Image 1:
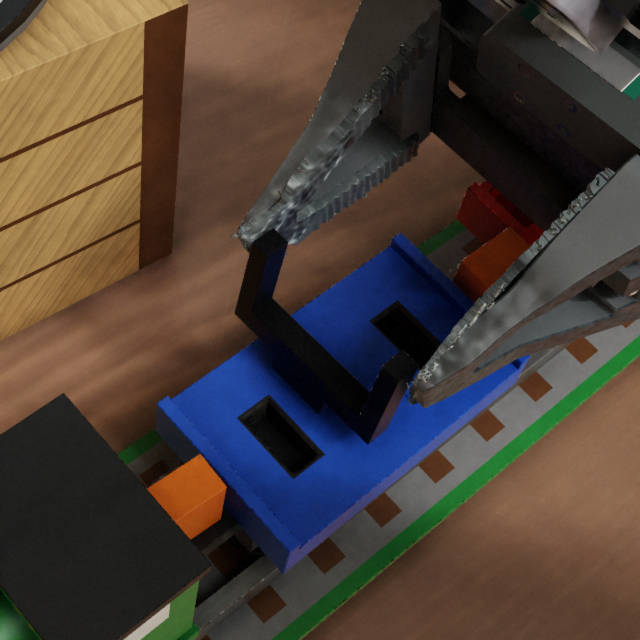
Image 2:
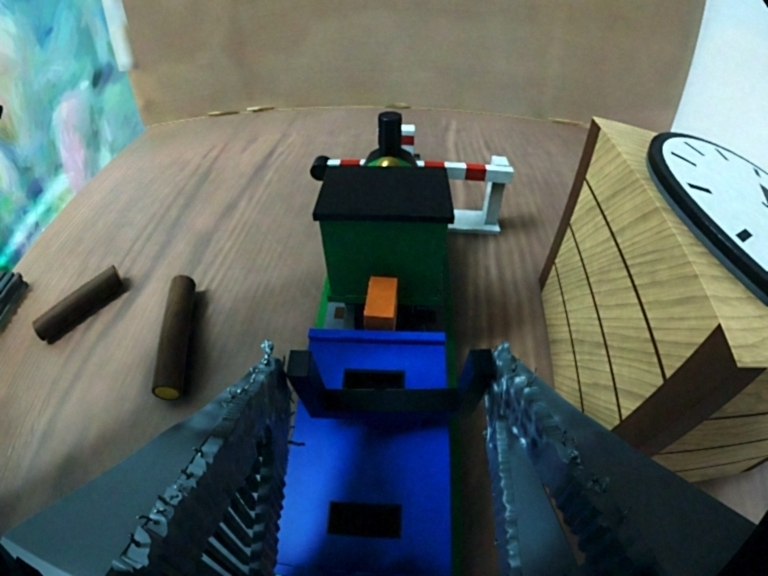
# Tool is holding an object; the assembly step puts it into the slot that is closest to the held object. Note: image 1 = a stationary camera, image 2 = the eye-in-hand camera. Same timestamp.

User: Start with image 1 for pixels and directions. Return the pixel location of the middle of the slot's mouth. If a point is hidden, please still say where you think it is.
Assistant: [280, 436]

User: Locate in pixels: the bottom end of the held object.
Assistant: [303, 386]

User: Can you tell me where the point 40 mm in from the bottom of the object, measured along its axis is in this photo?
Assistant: [331, 308]

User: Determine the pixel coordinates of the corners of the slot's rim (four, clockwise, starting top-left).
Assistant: [242, 418], [268, 399], [319, 453], [293, 474]

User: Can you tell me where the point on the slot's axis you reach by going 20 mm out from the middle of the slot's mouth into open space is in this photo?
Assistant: [289, 403]

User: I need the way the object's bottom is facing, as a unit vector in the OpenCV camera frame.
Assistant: [-0.20, 0.55, 0.81]

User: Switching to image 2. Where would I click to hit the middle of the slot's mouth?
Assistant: [373, 382]

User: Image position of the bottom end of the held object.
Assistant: [391, 417]

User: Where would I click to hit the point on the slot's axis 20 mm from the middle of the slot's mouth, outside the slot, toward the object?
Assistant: [371, 355]

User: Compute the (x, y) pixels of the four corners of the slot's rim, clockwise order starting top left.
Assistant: [346, 370], [402, 372], [402, 395], [344, 392]

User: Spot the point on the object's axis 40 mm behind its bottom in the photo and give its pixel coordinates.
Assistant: [390, 368]

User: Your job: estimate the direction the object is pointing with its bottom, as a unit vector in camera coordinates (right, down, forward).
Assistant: [0.02, 0.62, 0.79]

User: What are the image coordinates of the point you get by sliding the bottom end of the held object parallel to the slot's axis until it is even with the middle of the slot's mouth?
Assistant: [391, 418]

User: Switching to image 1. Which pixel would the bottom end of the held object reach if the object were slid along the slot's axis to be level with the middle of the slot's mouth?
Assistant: [302, 389]

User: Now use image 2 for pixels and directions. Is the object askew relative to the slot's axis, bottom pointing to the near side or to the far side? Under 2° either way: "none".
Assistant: Far side

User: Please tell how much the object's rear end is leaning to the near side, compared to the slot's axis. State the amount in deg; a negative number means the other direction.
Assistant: 4

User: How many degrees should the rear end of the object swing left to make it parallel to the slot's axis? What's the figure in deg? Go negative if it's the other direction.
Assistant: -1

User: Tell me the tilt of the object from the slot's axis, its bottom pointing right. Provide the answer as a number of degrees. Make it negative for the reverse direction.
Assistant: 1

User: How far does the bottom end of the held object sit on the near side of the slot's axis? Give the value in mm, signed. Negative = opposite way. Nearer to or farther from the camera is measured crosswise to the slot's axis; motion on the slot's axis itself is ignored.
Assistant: 15.1

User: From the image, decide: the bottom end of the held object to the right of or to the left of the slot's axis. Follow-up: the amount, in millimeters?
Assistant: Right, 6.1 mm

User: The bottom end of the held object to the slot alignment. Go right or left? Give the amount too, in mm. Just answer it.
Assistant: Left, 6.1 mm

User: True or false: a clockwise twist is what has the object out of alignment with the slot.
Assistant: False

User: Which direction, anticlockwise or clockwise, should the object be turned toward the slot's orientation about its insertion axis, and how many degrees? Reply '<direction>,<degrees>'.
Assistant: clockwise,2

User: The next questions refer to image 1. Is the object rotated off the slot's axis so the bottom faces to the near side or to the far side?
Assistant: Near side

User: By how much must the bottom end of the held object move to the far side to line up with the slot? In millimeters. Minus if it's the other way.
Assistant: -16.1

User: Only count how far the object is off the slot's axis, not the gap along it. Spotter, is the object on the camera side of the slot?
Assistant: No
